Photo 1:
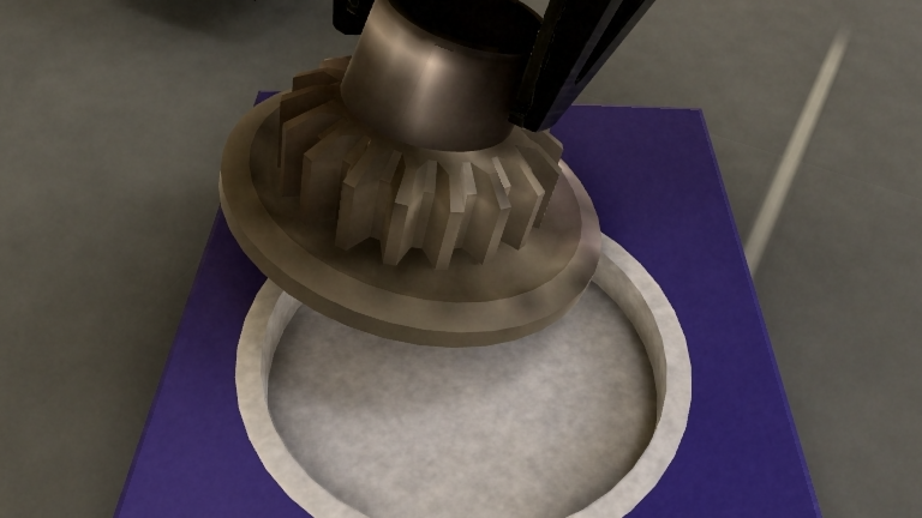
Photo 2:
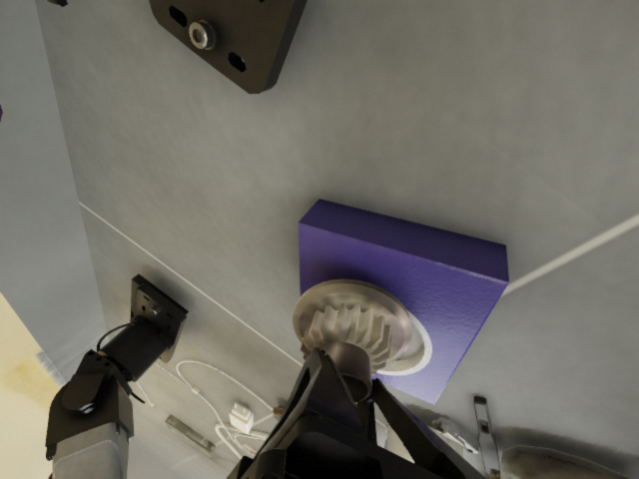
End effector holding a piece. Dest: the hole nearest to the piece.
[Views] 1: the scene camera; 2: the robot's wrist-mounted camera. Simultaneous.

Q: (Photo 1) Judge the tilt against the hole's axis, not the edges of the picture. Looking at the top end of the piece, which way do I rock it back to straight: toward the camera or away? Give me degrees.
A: Toward the camera, 4°
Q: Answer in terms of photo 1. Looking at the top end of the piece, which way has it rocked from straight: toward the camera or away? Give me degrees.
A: Away from the camera, 4°
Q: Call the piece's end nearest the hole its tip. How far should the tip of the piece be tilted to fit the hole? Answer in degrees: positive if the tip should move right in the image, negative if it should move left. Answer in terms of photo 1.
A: +13°
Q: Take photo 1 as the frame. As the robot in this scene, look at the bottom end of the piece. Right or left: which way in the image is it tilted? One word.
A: left
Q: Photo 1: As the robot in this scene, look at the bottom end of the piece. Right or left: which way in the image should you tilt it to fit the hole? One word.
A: right
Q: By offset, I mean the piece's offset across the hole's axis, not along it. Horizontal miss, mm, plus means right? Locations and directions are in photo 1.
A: -11.0 mm
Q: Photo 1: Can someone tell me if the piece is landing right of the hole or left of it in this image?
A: It's landing left of it.
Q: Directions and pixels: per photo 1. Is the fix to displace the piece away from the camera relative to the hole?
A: No
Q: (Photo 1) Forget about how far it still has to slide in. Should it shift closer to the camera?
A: Yes
